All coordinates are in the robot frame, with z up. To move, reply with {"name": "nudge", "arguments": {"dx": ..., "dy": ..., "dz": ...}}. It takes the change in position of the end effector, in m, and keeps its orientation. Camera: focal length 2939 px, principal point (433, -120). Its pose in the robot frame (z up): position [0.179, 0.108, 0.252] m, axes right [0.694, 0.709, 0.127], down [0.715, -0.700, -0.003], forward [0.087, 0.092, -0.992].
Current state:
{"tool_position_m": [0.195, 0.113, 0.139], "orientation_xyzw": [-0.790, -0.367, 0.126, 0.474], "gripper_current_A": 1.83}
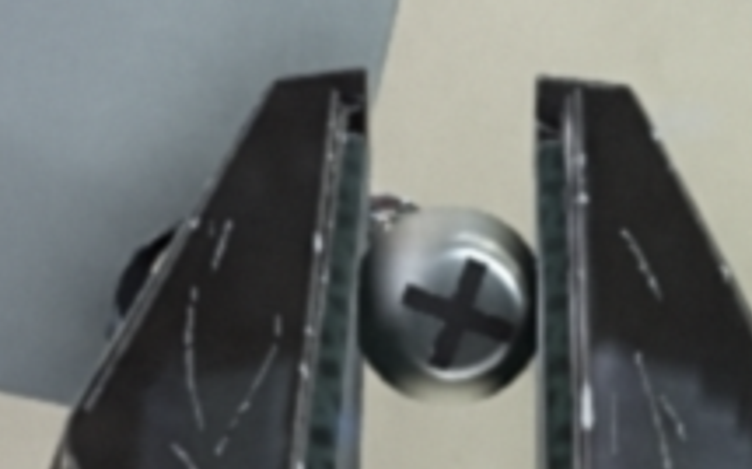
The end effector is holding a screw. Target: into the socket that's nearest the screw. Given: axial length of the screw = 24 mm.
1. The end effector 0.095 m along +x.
{"name": "nudge", "arguments": {"dx": 0.095, "dy": 0.000, "dz": 0.000}}
